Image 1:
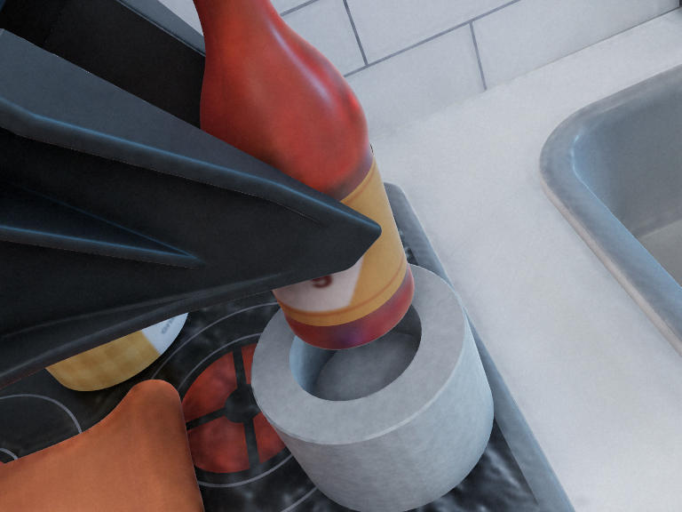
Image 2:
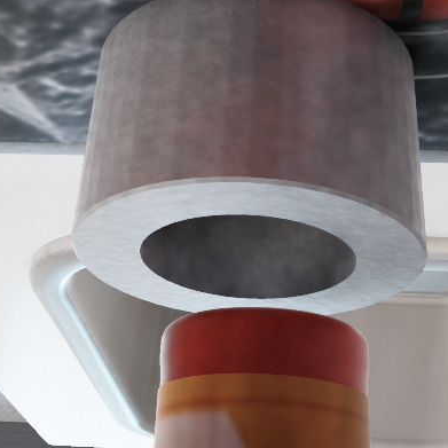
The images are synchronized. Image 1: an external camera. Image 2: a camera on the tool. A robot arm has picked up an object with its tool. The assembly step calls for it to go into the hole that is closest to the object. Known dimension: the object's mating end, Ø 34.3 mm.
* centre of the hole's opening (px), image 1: (354, 341)
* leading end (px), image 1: (352, 302)
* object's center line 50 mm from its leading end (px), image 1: (288, 145)
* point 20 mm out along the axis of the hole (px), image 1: (329, 292)
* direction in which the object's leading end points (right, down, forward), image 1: [0.28, 0.71, 0.64]
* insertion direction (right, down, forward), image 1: [0.33, 0.69, 0.64]
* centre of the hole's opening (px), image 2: (247, 260)
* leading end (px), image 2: (265, 331)
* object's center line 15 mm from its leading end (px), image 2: (262, 428)
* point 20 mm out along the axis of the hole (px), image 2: (242, 381)
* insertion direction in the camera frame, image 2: [0.06, -0.80, 0.60]
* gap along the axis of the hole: 1.1 cm
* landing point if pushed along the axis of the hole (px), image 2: (266, 269)
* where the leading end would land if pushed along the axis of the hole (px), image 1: (364, 327)
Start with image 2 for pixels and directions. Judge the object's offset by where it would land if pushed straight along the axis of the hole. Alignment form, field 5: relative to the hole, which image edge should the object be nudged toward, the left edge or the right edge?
Left edge
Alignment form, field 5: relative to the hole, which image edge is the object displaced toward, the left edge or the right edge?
Right edge
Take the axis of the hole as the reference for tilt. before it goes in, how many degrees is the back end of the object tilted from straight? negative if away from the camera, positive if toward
-3°
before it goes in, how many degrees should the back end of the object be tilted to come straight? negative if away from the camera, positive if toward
+3°
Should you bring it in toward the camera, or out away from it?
In toward the camera
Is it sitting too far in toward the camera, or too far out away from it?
Too far out away from it
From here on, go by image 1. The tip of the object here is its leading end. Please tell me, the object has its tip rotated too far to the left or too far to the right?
Too far to the left.
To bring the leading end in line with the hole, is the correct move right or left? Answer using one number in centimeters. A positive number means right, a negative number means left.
-0.4
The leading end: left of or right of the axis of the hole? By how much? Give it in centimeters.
right, 0.4 cm
